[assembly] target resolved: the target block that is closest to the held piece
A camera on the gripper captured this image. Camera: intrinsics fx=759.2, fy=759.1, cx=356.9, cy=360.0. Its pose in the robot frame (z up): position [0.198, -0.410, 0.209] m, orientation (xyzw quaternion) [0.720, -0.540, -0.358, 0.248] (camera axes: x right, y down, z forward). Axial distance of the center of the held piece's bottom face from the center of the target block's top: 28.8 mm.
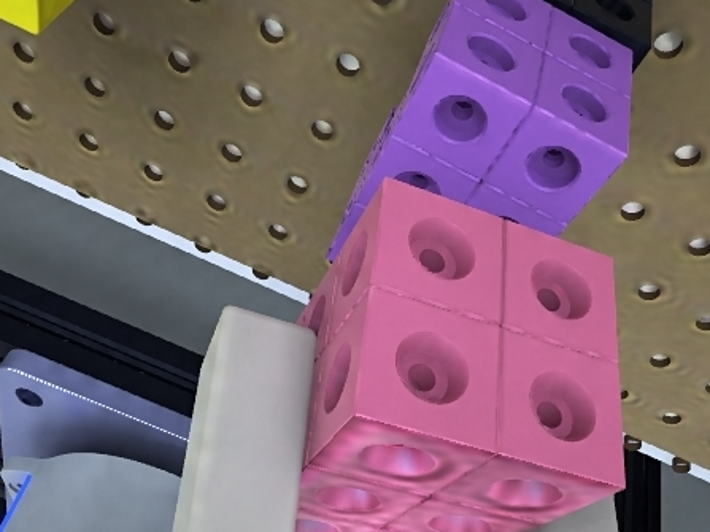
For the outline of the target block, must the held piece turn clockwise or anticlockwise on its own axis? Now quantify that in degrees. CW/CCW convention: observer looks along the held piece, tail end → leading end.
Anticlockwise, 1°

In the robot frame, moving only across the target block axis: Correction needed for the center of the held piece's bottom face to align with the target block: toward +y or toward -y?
-y

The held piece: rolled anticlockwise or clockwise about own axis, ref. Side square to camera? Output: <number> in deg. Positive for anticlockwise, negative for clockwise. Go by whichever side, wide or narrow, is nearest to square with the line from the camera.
-22

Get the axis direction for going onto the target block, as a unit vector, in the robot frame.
[0.00, 0.00, -1.00]

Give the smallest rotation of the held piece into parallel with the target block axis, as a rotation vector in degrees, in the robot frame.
[-9, 9, 0]

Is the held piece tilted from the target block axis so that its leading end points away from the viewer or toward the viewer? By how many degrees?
Toward, 10°

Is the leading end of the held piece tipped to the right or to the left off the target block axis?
Left

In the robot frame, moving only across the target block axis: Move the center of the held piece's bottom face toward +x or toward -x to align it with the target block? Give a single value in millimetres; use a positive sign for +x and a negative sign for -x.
0.6

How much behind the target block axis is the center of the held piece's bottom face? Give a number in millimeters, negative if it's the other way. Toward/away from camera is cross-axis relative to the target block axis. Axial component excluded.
0.5

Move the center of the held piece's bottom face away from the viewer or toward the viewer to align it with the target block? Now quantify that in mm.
Toward, 0.5 mm
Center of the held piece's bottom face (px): (423,309)
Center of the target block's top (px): (458,214)
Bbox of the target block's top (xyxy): [323, 49, 631, 332]
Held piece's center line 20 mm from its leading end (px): (414,403)
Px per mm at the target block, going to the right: 4.7
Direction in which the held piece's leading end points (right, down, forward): [0.12, -0.87, 0.49]
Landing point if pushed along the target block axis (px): (449,213)
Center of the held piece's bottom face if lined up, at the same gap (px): (432,309)
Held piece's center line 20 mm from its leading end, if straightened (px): (401,390)
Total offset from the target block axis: 1.7 mm
